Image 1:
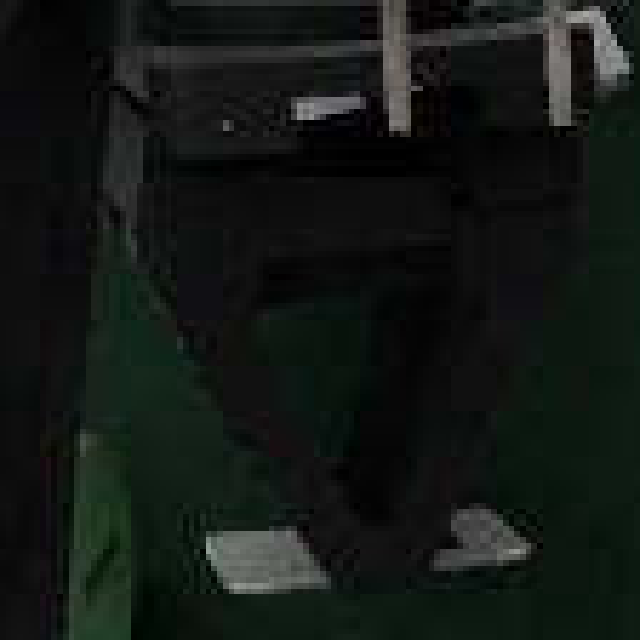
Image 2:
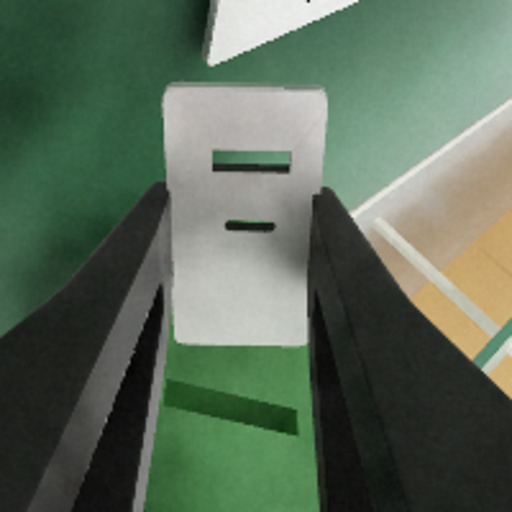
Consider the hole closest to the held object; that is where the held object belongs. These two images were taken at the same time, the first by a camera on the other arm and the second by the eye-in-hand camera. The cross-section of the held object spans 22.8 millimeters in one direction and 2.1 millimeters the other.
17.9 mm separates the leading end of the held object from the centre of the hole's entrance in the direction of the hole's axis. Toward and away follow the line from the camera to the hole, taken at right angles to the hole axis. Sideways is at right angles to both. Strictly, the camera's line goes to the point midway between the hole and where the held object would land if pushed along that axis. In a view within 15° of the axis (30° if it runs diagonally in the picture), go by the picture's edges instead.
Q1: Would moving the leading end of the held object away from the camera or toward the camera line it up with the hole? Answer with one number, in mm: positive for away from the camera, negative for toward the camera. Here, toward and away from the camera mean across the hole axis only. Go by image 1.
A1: -4.2
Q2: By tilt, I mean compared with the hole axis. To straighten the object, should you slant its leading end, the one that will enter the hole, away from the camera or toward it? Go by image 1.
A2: away
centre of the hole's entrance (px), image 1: [101, 567]
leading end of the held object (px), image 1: [215, 564]
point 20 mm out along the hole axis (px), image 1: [223, 574]
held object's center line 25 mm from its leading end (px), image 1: [362, 550]
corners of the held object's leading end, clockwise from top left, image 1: [202, 535], [227, 584], [228, 595], [203, 545]
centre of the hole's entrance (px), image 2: [232, 407]
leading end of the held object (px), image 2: [241, 340]
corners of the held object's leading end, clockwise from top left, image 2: [176, 333], [307, 336], [308, 346], [174, 344]
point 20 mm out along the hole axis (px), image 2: [270, 339]
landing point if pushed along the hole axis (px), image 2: [208, 401]
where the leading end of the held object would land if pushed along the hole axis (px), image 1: [107, 558]
